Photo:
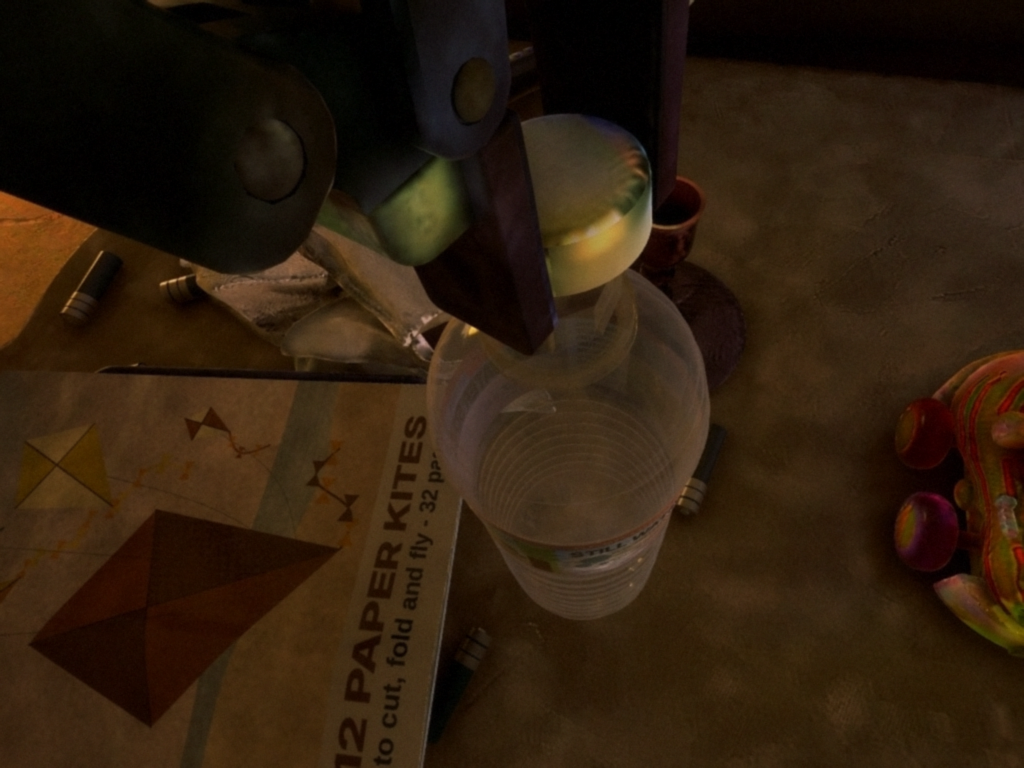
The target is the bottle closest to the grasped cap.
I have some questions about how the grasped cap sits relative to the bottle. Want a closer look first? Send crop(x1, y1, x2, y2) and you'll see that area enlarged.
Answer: crop(450, 130, 700, 380)
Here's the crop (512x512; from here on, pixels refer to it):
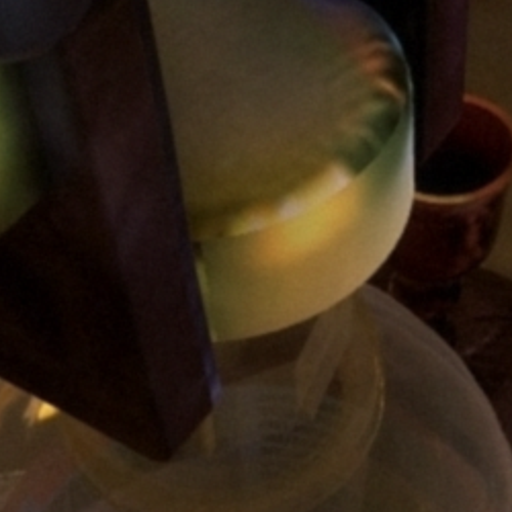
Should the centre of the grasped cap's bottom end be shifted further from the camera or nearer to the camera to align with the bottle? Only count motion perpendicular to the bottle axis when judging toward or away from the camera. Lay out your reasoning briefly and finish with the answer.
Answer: Lower end at (221, 198), bottle at (205, 289)
Gap along the axis ≈ 7.7 mm
Pushed straight on, it lands at (226, 263)
Its miss has a component of 22.8 px further from the camera
Scale that way ≈ 9.36 px/mm
Offset = 22.8 / 9.36 = 2.4 mm
Answer: Nearer
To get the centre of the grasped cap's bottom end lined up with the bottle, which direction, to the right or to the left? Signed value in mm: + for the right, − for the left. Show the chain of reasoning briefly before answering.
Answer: Lower end at (221, 198), bottle at (205, 289)
Gap along the axis ≈ 7.7 mm
Pushed straight on, it lands at (226, 263)
Its miss has a component of 23.9 px to the right
Scale that way ≈ 12.15 px/mm
Offset = 23.9 / 12.15 = 2.0 mm
Answer: -2.0
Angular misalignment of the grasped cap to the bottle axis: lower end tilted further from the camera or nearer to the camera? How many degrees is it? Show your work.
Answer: Lower end at (221, 198)
10 mm back along its center line: (204, 93)
If it were straight, that would be at (212, 97)
The difference has a component of 4.6 px further from the camera
At about 9.9 px/mm, that's 4.6 / 9.9 = 0.5 mm
Its rear end leans asin(0.5 / 10) = 3° that way, so its lower end points nearer to the camera
Answer: 3° nearer
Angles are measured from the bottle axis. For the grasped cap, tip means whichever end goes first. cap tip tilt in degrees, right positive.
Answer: 3
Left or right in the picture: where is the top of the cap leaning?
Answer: Left
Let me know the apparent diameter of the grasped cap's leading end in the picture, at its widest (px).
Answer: 379
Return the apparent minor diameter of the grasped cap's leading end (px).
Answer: 266
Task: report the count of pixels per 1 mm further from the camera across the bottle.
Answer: 9.5
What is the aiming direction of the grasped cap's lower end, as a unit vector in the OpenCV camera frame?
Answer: [0.18, 0.52, 0.83]
